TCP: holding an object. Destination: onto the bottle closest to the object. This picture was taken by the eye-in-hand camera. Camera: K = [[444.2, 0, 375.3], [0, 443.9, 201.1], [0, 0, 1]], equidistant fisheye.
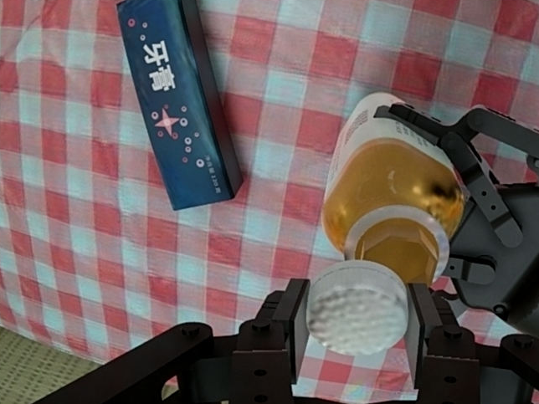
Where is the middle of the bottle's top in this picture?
[398, 269]
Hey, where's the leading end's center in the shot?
[357, 298]
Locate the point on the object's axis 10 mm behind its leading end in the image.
[357, 317]
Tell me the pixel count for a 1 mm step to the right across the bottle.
2.7
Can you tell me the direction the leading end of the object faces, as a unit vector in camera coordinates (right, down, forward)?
[-0.01, -0.50, 0.87]
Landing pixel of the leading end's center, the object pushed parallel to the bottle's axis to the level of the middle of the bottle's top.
[358, 281]
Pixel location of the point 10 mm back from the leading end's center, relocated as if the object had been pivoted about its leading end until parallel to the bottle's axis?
[357, 315]
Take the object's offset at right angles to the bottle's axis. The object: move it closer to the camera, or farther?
Closer
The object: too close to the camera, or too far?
Too far
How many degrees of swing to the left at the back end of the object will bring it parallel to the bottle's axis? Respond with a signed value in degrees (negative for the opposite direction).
0
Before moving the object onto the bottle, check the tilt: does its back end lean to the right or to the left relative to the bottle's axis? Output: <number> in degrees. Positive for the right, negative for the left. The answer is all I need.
0
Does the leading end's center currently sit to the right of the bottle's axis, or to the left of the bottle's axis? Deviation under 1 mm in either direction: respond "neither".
Left
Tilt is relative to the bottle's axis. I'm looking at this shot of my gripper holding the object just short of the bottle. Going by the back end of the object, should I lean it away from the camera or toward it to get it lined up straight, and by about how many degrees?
Toward the camera, 5°
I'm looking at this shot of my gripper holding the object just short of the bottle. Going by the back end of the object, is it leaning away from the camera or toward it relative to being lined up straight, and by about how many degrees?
Away from the camera, 5°
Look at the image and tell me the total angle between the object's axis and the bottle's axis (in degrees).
5 degrees
